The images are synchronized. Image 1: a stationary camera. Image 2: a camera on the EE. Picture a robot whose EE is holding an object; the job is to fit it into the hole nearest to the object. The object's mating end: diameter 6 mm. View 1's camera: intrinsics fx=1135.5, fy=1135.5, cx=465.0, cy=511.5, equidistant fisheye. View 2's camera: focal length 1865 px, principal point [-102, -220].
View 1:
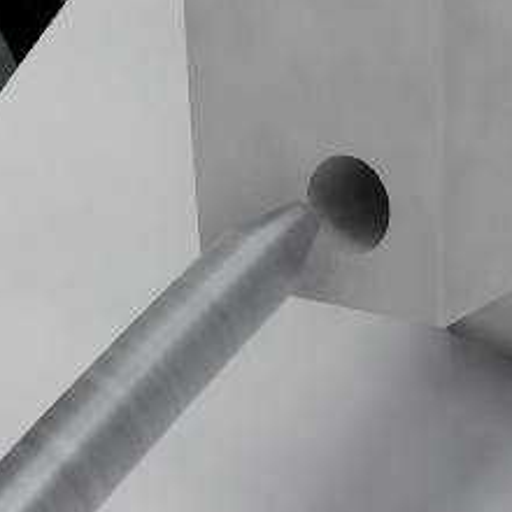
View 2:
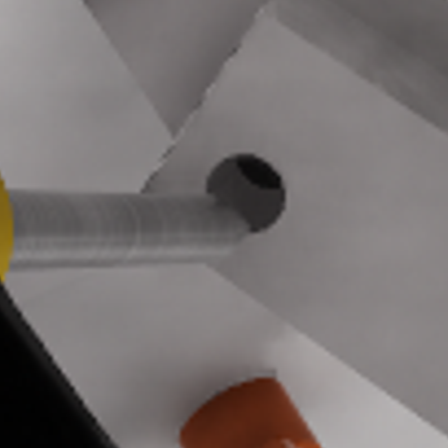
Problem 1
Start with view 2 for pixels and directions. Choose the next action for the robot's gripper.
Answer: Tilt the object's tail end 18 degrees right and 10 degrees toward the bottom of the picture, pivoting on its leading end. Shift the object 2 mm toward the top of the picture. Then push it straight in.
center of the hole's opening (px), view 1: [347, 205]
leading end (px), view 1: [306, 215]
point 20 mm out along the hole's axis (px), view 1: [148, 280]
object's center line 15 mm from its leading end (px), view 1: [168, 355]
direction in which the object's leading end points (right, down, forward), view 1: [0.47, -0.71, 0.53]
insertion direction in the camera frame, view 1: [0.52, -0.42, 0.74]
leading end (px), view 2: [236, 228]
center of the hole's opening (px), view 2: [245, 194]
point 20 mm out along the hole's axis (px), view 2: [216, 240]
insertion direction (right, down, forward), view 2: [0.30, 0.02, 0.95]
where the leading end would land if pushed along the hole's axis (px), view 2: [244, 214]
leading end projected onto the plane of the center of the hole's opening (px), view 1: [364, 194]
